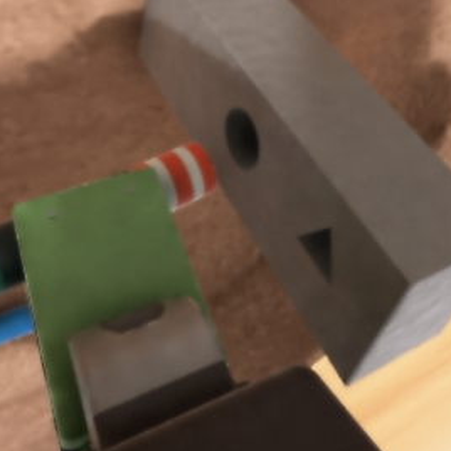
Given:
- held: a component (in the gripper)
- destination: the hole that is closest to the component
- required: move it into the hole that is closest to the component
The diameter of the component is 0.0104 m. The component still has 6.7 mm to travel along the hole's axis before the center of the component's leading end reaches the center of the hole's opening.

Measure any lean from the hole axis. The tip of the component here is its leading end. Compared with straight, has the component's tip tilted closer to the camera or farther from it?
Closer to the camera.
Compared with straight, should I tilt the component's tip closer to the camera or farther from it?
Farther from the camera.
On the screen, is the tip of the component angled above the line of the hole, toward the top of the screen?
Yes
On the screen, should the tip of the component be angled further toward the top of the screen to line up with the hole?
No
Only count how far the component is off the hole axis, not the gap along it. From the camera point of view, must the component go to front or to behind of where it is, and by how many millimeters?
To front, 3.2 mm
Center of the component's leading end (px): (208, 164)
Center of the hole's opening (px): (241, 139)
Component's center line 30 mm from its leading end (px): (57, 232)
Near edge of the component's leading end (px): (218, 162)
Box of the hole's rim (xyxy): [225, 107, 259, 170]
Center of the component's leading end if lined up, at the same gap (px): (211, 146)
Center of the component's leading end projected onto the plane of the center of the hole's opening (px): (237, 156)
